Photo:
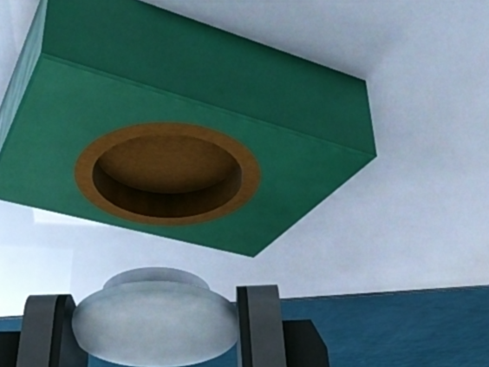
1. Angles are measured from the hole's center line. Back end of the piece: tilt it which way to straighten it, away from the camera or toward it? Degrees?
Away from the camera, 3°

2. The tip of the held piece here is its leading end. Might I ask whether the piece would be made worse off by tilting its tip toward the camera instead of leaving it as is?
No

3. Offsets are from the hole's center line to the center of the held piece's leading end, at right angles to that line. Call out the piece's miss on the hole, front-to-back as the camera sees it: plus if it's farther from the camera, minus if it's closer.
-14.1 mm

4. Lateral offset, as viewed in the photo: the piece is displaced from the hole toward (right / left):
Left

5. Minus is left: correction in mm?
1.7 mm

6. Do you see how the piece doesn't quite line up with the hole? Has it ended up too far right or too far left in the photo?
It's ended up too far left.
